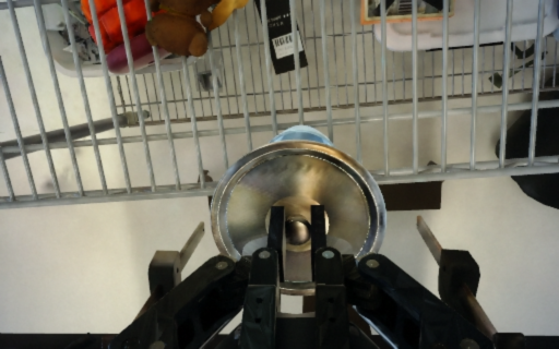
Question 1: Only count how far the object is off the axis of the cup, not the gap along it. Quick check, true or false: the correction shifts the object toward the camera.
True
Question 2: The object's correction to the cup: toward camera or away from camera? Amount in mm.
Toward camera, 26.8 mm.
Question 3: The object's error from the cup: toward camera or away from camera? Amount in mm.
Away from camera, 26.8 mm.
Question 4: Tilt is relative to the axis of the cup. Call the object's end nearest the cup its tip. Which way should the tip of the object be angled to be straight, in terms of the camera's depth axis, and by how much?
Away from the camera, 5°
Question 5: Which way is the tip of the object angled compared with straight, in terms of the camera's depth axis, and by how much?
Toward the camera, 5°
